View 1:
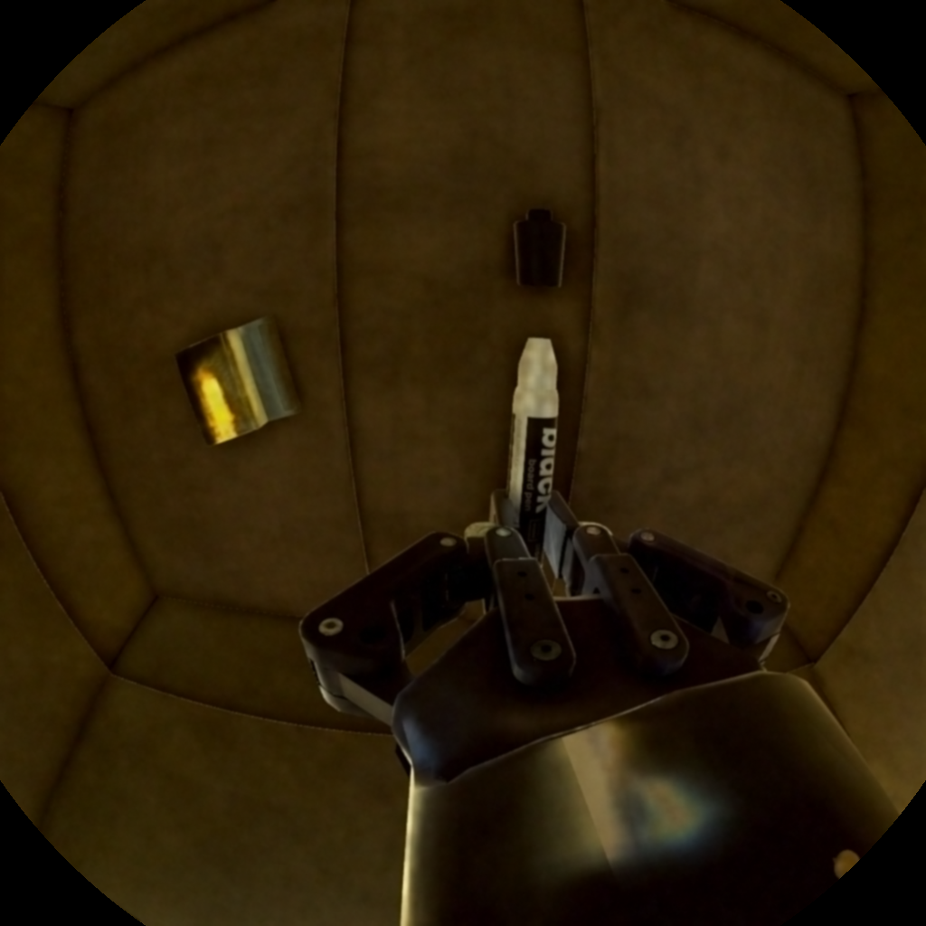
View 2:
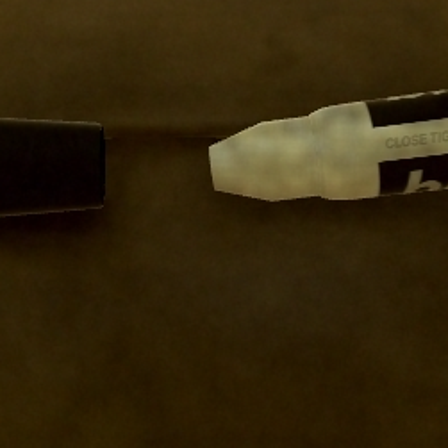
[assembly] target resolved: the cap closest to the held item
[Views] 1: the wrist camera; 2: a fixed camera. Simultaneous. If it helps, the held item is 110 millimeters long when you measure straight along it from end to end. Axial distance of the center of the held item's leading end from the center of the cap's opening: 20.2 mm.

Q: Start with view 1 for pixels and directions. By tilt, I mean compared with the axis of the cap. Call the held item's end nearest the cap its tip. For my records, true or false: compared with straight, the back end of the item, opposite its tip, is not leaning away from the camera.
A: True
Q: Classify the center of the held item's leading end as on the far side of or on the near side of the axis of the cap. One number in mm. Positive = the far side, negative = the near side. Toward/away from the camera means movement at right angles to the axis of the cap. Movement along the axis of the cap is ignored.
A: +1.9
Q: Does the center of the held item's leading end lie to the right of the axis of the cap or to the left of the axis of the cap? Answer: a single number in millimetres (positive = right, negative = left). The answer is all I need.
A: +0.7
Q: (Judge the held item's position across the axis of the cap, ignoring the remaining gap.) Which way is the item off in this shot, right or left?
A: It's off to the right.
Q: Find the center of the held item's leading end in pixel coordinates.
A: (539, 338)
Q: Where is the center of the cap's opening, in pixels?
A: (539, 284)
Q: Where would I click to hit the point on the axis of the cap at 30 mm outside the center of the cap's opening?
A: (536, 364)
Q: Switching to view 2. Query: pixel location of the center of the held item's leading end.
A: (212, 168)
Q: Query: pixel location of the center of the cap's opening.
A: (101, 165)
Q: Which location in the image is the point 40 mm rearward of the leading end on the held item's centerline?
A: (434, 140)
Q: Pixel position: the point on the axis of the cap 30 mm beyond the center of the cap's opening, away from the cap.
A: (266, 162)
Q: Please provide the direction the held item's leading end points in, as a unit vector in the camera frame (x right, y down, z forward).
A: [-0.99, 0.13, 0.10]
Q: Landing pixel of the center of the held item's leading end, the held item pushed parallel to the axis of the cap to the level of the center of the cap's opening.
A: (101, 170)
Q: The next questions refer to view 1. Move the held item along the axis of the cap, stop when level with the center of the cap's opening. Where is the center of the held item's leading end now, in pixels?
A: (540, 285)
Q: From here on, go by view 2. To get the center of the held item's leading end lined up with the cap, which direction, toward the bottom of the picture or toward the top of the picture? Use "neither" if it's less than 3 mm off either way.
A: neither
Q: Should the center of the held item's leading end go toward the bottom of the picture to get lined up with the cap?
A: No
